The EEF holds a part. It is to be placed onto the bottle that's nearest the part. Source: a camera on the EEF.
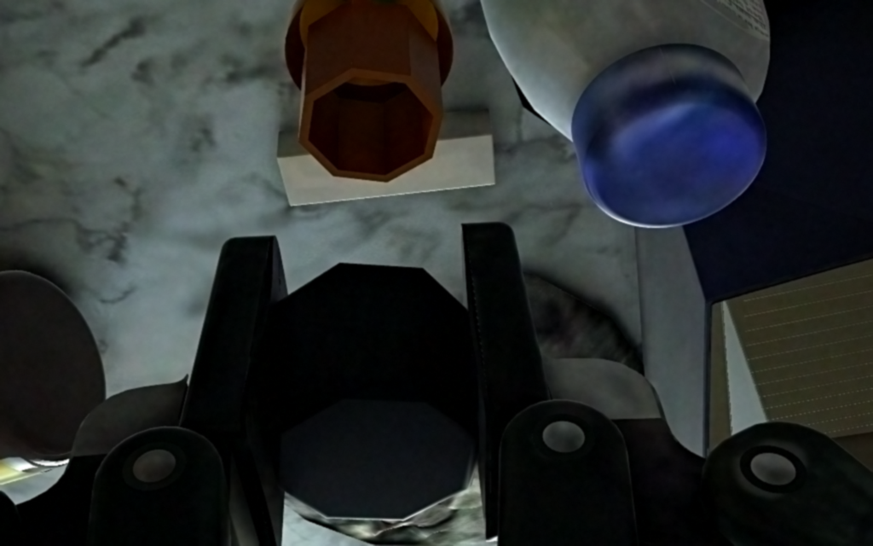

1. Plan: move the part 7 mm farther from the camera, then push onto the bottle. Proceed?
No. That move goes the wrong way. Tilt the part's tail end 4° farther from the camera, pivoting on its leading end. Move the part 7 mm closer to the camera. Then guide it straight on.
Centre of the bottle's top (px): [370, 128]
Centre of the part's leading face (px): [371, 330]
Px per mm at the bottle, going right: 6.8
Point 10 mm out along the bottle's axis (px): [371, 172]
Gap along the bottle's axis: 34 mm
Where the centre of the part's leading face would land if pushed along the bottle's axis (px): [369, 162]
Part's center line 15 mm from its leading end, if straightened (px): [372, 424]
